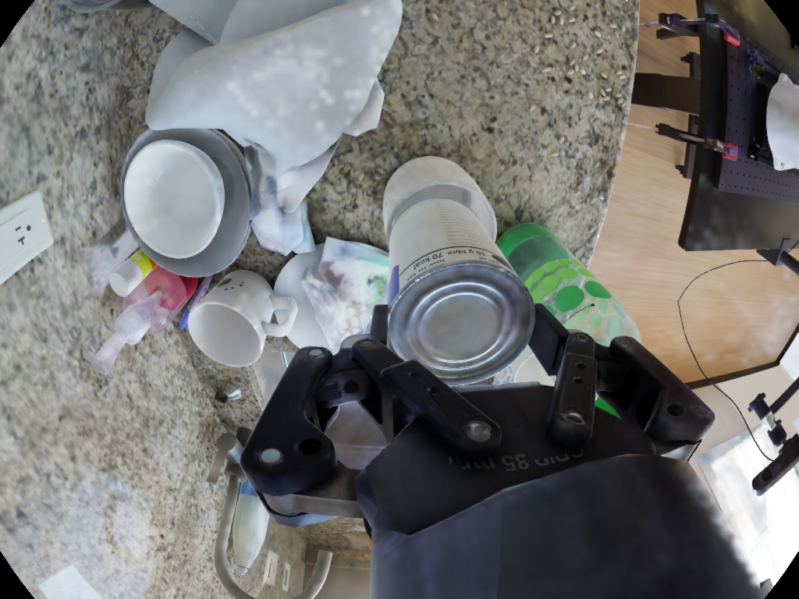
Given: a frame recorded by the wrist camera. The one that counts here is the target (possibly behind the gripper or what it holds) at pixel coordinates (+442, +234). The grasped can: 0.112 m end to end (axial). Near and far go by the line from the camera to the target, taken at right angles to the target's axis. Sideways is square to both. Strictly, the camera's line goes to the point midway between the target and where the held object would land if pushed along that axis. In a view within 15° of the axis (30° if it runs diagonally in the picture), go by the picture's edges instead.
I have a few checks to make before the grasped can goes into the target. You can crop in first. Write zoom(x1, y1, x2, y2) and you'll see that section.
zoom(280, 120, 540, 380)
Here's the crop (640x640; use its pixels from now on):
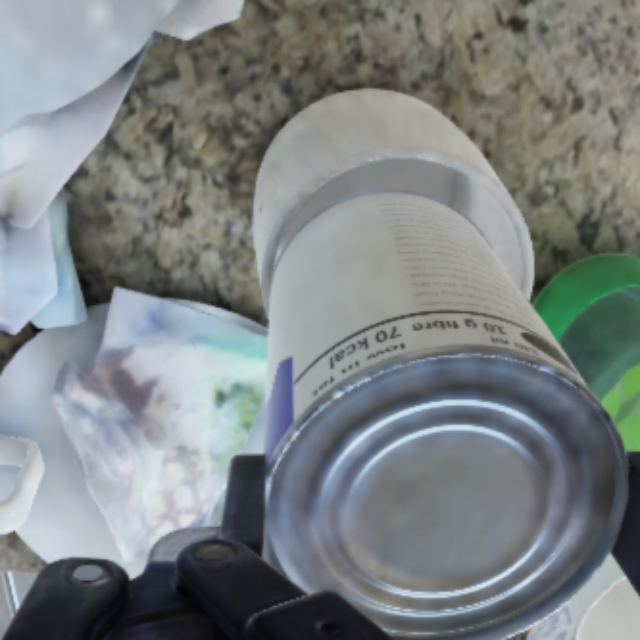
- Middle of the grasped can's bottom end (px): (387, 303)
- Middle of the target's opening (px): (401, 282)
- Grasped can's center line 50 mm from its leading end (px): (408, 376)
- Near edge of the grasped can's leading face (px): (348, 195)
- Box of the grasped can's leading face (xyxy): [268, 188, 502, 406]
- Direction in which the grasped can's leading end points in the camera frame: [-0.01, -0.53, 0.85]
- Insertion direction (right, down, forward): [-0.03, -0.56, 0.83]
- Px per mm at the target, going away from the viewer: 2.9
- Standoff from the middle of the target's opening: 3.9 mm
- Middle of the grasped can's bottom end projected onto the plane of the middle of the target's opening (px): (385, 298)
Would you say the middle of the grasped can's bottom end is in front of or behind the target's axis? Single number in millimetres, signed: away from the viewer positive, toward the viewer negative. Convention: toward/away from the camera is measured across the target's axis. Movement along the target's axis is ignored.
3.5
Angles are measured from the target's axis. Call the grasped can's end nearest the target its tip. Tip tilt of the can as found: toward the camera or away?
As found, the tip is tilted 1.9° away from the camera.
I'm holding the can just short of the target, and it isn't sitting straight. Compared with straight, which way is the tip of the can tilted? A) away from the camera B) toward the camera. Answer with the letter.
A
